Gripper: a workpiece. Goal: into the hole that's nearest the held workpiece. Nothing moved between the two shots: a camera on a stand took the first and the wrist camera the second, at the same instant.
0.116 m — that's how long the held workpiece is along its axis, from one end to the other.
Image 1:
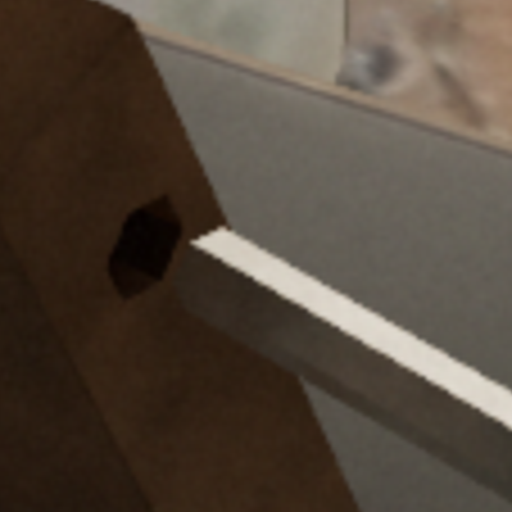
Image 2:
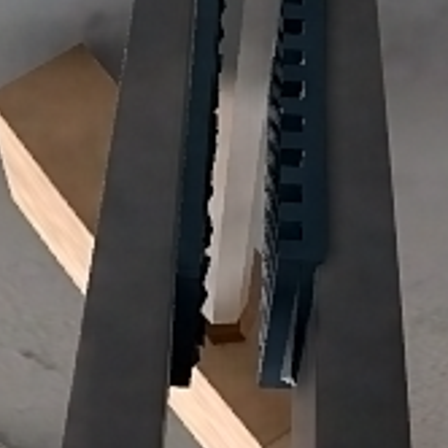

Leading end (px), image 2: [222, 304]
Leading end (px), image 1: [204, 268]
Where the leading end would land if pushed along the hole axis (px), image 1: [149, 242]
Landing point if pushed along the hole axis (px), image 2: [223, 320]
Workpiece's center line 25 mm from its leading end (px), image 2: [230, 214]
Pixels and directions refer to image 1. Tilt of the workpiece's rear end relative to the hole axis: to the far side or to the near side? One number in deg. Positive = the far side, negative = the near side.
-2
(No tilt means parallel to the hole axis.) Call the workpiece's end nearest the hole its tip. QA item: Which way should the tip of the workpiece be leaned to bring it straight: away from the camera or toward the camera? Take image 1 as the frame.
The tip should be leaned 2° toward the camera.
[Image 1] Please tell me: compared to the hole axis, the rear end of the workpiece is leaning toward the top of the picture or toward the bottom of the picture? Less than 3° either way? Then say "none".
Down
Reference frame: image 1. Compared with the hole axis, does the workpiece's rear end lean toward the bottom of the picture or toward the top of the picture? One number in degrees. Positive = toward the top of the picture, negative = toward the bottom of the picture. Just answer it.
-4
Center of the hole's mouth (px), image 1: [145, 247]
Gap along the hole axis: 6 mm
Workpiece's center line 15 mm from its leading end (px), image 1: [341, 349]
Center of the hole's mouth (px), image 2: [226, 318]
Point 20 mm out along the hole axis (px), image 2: [224, 258]
